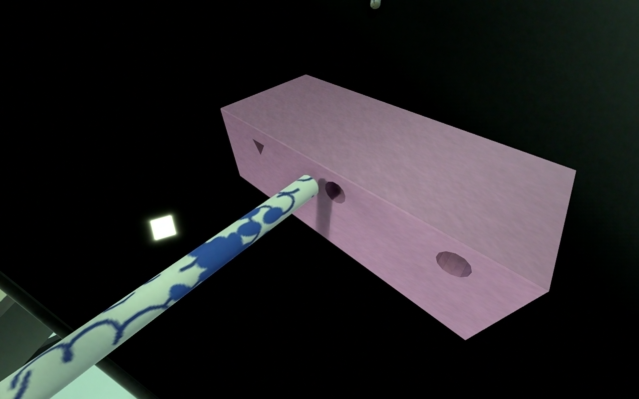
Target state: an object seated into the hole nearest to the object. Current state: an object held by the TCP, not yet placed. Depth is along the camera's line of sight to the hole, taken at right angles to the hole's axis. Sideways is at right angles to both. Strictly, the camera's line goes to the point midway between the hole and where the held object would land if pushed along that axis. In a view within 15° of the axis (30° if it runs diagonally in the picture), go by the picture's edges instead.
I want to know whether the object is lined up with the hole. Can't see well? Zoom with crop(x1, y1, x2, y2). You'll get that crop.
crop(240, 110, 360, 230)
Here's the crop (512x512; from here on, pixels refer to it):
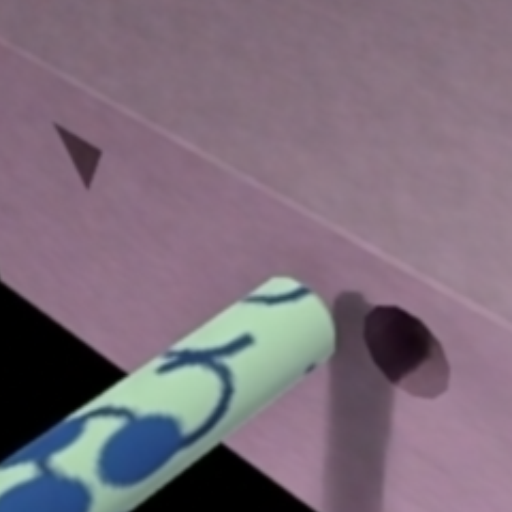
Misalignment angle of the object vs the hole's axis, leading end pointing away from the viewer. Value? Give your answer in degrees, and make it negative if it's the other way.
-1
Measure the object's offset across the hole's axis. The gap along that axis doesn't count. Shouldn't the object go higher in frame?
No
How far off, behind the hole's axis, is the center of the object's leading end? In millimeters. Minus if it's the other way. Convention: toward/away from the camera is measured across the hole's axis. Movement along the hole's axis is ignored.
-2.8
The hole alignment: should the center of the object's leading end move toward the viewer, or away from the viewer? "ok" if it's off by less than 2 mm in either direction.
away
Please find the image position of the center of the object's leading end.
[307, 314]
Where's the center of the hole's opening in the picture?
[405, 352]
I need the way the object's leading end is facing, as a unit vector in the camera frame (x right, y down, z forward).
[0.68, -0.53, 0.51]
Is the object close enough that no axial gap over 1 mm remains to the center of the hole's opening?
no
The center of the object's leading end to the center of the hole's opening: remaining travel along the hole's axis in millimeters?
6.8 mm
